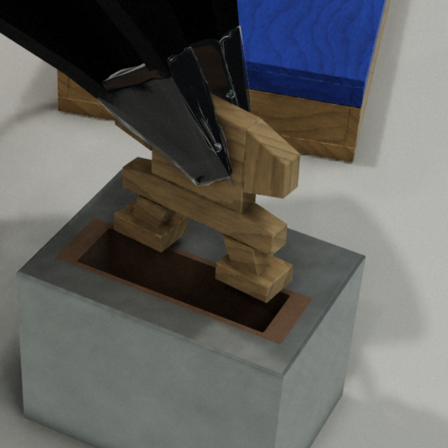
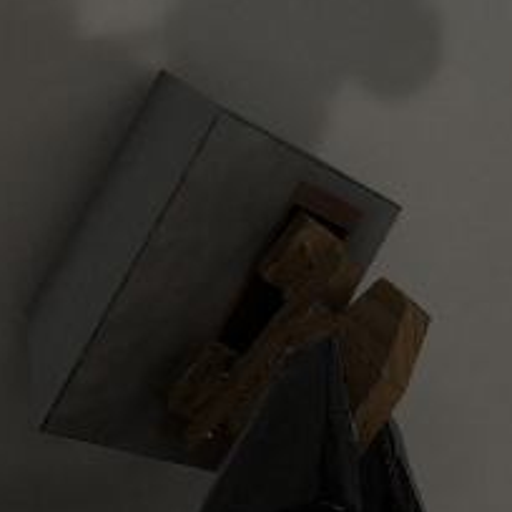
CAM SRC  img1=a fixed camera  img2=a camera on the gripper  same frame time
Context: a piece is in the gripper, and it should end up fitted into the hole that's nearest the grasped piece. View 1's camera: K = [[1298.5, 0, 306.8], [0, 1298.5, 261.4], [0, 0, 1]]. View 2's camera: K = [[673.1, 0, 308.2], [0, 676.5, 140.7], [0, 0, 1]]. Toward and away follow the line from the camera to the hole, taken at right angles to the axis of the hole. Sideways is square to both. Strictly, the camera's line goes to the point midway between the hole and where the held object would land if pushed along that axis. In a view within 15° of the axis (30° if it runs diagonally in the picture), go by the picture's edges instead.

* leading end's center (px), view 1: (201, 255)
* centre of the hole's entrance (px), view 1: (183, 278)
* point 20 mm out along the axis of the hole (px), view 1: (186, 213)
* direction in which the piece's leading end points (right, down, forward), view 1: [-0.07, 0.78, 0.62]
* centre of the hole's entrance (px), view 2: (263, 320)
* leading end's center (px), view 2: (248, 312)
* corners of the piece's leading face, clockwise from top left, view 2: (300, 209), (336, 236), (197, 413), (155, 392)
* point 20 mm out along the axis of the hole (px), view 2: (301, 371)
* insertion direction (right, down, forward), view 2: [-0.42, -0.24, 0.88]
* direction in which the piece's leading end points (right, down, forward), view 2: [-0.39, -0.26, 0.88]
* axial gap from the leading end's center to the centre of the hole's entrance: 3.4 mm
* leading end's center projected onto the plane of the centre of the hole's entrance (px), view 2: (242, 304)
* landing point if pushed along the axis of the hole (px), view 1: (200, 265)
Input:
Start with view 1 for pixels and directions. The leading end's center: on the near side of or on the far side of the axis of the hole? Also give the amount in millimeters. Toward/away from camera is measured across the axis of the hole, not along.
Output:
far side, 5.0 mm
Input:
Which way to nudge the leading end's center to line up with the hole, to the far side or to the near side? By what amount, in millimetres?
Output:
near side, 5.0 mm
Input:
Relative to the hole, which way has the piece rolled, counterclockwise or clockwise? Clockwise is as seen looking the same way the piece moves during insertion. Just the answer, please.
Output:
clockwise
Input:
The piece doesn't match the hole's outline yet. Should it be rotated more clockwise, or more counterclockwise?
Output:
It should be rotated more counterclockwise.
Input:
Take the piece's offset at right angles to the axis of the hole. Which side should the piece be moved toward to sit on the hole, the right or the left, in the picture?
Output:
left
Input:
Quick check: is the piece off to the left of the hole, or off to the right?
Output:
It's off to the right.
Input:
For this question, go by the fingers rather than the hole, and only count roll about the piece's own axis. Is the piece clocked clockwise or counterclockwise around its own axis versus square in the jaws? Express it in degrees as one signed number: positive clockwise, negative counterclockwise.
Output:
-1
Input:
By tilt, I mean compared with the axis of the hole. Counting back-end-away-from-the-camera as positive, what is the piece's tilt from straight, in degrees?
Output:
2 degrees
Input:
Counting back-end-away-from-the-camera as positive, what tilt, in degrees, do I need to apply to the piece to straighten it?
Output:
-2 degrees
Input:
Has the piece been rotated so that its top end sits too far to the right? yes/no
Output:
no
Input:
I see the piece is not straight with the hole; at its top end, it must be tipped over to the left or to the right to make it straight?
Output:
It must be tipped to the right.
